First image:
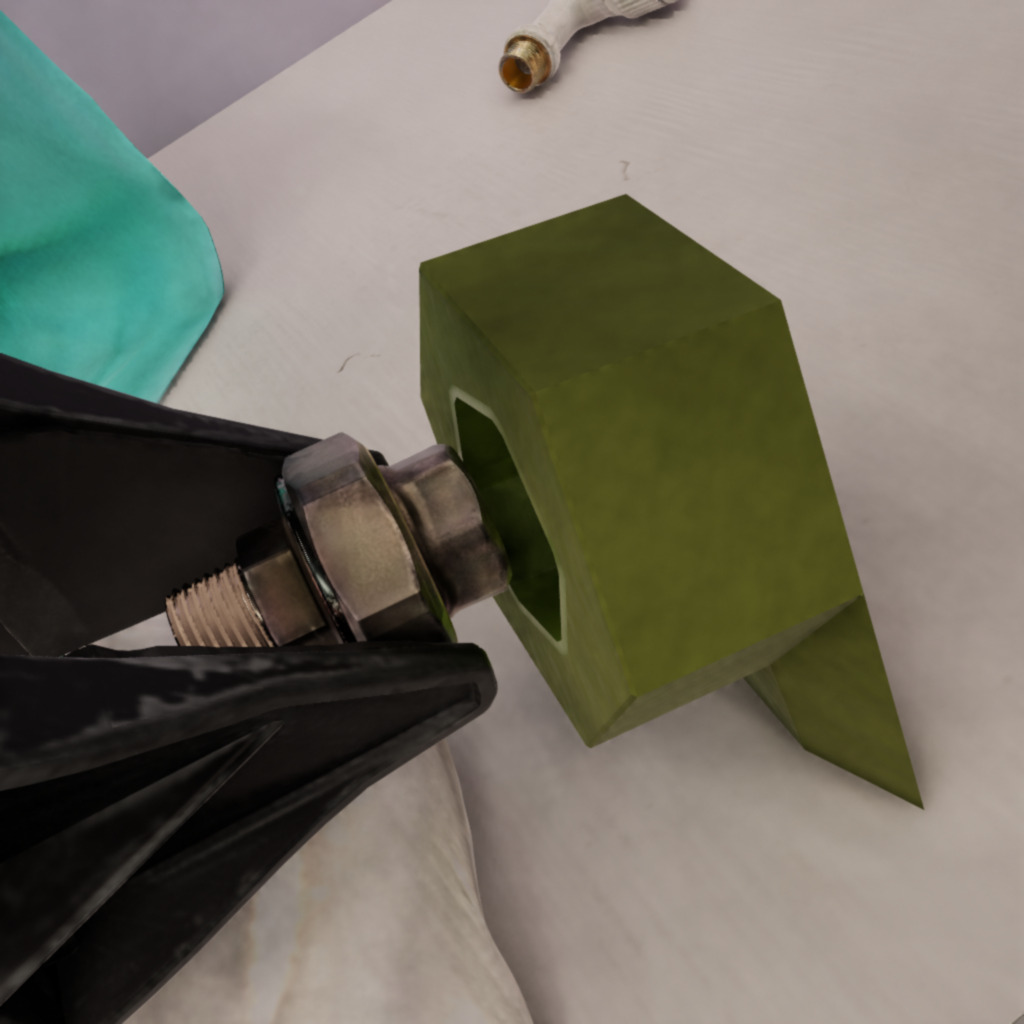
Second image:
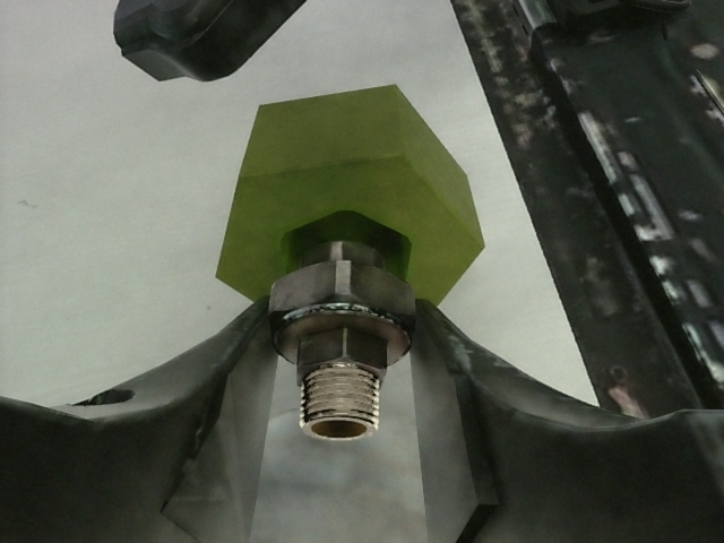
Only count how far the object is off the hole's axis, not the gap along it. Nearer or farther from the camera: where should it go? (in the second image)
farther

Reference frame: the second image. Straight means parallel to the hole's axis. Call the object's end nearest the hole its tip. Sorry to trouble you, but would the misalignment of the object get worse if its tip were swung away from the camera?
No
